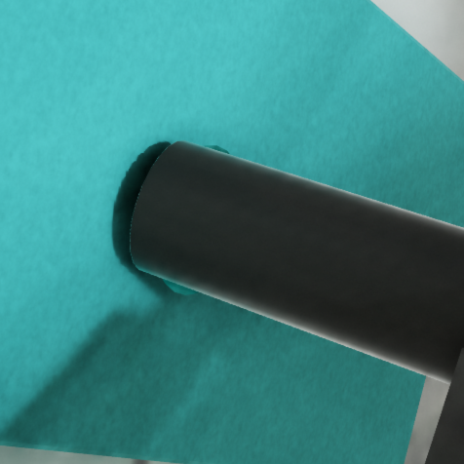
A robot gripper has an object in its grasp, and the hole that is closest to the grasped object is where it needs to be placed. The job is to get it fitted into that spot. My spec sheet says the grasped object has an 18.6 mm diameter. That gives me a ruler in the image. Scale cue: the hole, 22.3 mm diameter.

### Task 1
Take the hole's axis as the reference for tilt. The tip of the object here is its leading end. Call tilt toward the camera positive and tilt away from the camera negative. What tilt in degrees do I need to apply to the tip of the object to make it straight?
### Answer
-14°
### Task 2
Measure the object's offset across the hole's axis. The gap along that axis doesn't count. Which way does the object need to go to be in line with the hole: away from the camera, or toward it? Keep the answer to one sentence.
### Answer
It needs to go away from the camera.
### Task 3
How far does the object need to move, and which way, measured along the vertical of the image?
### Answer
1 mm toward the bottom
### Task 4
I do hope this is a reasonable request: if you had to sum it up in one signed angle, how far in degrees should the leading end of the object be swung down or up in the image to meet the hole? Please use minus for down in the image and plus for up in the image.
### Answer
-5°
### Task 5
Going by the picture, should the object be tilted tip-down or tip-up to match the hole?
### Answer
tip-down
